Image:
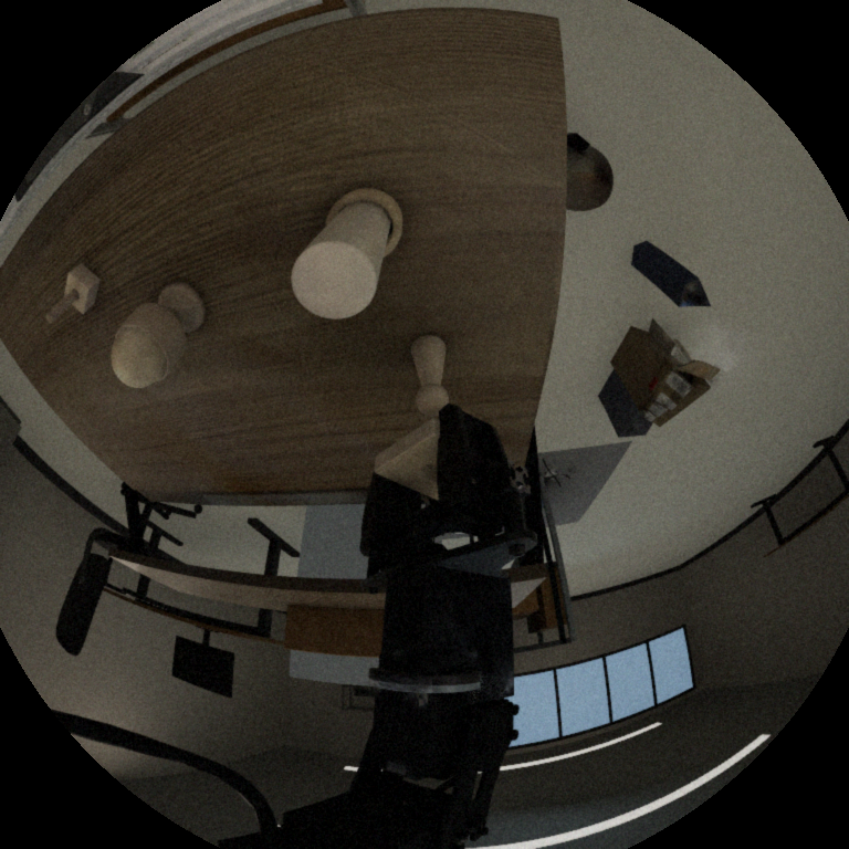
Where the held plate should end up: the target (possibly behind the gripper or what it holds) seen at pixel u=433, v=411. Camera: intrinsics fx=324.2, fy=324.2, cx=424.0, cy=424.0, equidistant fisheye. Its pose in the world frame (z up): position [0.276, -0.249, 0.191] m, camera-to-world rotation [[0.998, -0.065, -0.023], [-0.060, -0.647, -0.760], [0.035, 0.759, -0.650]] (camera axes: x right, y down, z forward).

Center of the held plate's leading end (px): (437, 456)
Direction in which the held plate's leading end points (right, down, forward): [0.02, -0.77, 0.63]
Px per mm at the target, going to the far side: 1.2
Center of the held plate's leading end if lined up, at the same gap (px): (436, 463)
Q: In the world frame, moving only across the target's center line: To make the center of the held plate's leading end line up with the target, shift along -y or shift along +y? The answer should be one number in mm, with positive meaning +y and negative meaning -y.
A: -7
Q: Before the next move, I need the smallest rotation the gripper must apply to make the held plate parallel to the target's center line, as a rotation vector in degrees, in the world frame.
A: [-1, 3, 0]
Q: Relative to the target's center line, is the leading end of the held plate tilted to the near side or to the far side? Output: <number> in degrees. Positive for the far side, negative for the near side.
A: -1
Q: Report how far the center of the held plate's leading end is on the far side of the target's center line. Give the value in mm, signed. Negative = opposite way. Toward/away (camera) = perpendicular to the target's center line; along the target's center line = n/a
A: -7
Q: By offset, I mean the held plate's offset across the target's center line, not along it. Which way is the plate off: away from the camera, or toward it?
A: toward
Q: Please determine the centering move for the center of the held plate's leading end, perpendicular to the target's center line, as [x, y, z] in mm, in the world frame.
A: [-0.5, -6.6, 0.0]
